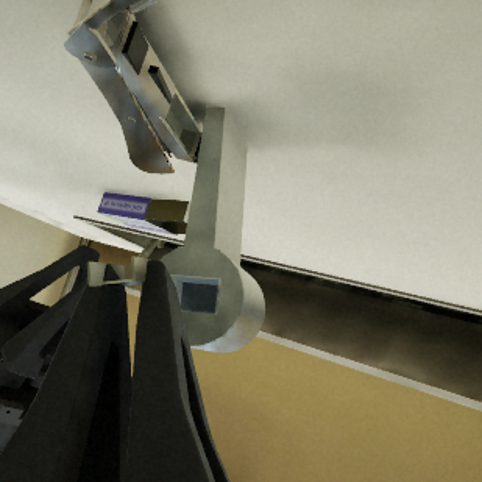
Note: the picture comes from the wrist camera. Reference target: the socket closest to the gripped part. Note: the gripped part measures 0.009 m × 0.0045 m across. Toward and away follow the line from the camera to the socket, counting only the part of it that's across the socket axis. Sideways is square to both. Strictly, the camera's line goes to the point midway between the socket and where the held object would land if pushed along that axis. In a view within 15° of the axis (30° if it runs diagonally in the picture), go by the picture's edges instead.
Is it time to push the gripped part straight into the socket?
Not yet. Tilt the gripped part's back end 5° up in the image and 10° farther from the camera, pivoting on its leading end. Twist it 11° clockwise, as seen from its back end. Then push it straight in.
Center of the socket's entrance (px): (192, 294)
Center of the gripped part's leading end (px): (142, 273)
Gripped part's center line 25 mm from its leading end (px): (111, 271)
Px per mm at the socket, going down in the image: 3.7
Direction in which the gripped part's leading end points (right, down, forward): [0.20, 0.08, 0.98]
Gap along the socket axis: 35.6 mm
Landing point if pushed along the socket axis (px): (186, 294)
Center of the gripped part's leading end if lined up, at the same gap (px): (149, 273)
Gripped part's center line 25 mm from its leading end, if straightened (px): (96, 252)
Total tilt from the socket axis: 11°
